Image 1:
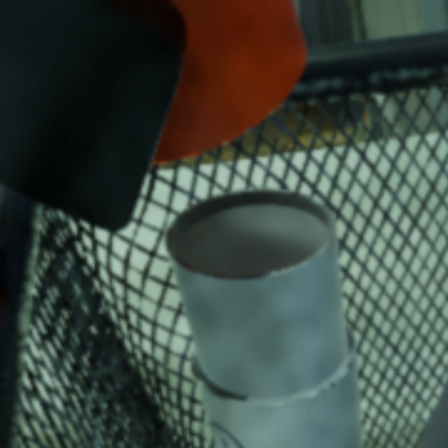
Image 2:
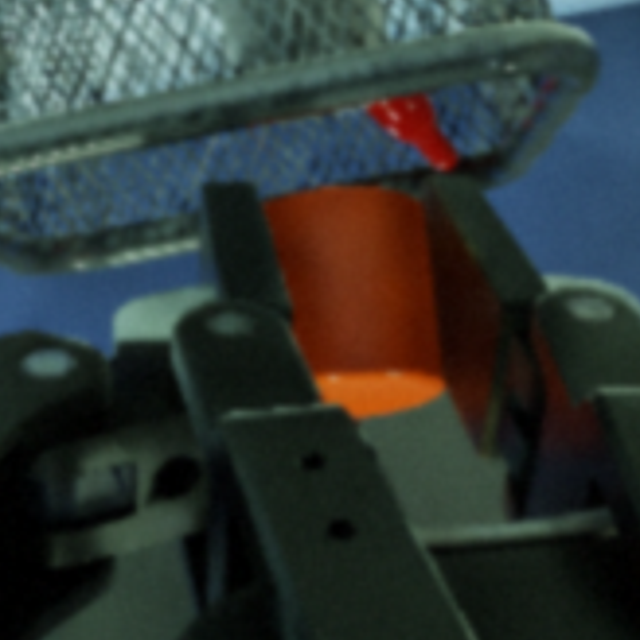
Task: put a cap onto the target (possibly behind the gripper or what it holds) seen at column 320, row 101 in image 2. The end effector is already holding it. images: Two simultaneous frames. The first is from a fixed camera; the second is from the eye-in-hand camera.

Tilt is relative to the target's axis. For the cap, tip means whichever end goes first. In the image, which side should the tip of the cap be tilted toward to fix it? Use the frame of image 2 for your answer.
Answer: Left

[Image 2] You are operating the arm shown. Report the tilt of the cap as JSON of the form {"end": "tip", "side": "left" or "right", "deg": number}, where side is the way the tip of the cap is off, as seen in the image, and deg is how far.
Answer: {"end": "tip", "side": "right", "deg": 5}

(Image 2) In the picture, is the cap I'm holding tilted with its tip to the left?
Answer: No

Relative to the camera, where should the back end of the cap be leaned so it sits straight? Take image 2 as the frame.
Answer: Away from the camera

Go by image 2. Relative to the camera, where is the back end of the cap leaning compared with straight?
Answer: Toward the camera

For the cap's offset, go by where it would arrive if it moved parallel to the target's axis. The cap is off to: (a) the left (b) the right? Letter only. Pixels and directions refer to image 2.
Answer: a

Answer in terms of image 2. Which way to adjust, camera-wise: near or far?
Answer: Far.

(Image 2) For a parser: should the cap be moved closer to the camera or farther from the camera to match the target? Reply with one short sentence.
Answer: It should be moved farther from the camera.

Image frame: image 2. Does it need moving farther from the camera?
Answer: Yes.
